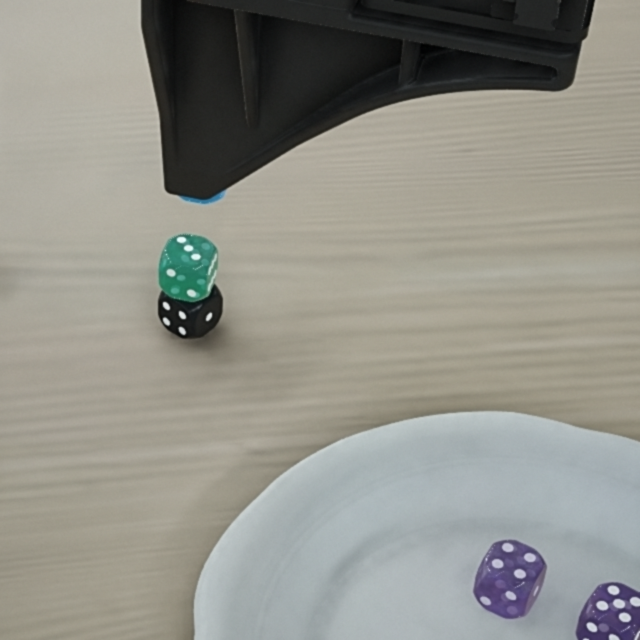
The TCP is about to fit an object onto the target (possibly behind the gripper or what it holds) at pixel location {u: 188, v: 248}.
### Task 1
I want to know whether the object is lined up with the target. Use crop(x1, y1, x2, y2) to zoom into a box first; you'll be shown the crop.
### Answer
crop(110, 120, 270, 280)
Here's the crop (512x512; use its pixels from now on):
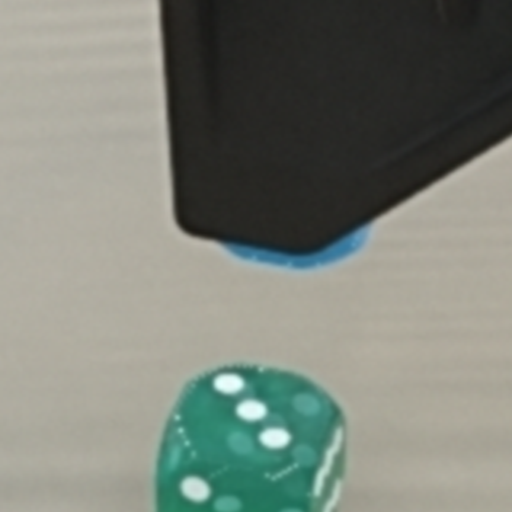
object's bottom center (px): (292, 221)
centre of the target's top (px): (251, 410)
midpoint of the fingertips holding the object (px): (280, 180)
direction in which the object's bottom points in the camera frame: [-0.05, 0.74, 0.67]
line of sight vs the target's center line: 50°
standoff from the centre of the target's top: 2.13 cm
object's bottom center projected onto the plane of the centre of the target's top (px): (289, 416)

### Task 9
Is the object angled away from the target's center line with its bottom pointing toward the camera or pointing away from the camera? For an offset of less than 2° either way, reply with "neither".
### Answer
neither

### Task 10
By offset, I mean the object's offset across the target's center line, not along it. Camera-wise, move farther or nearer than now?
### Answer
Farther
